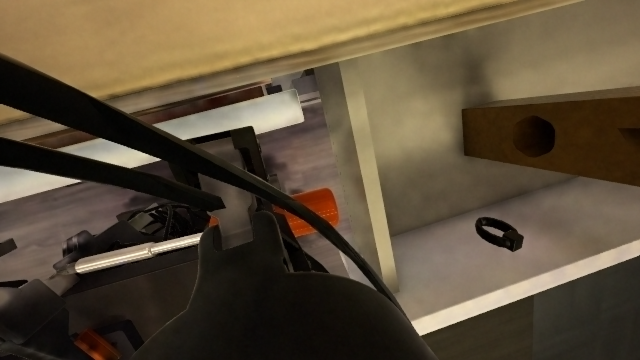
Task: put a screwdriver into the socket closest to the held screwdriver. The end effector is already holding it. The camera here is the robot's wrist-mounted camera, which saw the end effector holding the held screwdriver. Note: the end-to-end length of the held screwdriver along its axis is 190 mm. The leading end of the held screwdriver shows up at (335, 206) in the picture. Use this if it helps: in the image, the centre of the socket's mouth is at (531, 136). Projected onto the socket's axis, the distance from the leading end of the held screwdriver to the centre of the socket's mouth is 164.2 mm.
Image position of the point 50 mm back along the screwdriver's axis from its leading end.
(267, 222)

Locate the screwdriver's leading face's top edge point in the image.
(330, 188)

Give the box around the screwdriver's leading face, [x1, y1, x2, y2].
[330, 188, 340, 223]

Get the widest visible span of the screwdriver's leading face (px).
37 px

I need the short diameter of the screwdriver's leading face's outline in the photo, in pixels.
4 px

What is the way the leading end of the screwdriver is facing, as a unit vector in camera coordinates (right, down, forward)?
[0.97, -0.22, 0.08]

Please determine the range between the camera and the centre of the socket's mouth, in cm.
25.0 cm

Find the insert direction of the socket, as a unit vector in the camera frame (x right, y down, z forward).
[0.96, -0.26, 0.09]

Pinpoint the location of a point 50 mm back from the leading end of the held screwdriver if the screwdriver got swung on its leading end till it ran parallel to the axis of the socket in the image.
(267, 225)

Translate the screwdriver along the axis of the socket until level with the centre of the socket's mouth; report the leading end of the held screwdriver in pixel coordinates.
(533, 150)

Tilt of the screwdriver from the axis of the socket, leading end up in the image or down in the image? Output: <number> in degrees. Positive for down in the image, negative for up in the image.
+2.2

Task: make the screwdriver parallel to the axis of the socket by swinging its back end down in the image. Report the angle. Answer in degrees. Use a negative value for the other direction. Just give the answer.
+2.2

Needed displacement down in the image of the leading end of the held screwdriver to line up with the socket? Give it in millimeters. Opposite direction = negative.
-10.5

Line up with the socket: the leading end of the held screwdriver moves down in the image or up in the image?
up

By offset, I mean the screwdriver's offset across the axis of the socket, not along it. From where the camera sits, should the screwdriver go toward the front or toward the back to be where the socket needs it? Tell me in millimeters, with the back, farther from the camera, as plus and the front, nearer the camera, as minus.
-2.8 mm

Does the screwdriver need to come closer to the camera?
Yes.

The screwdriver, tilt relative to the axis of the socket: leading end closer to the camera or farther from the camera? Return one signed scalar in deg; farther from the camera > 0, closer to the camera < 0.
-0.8
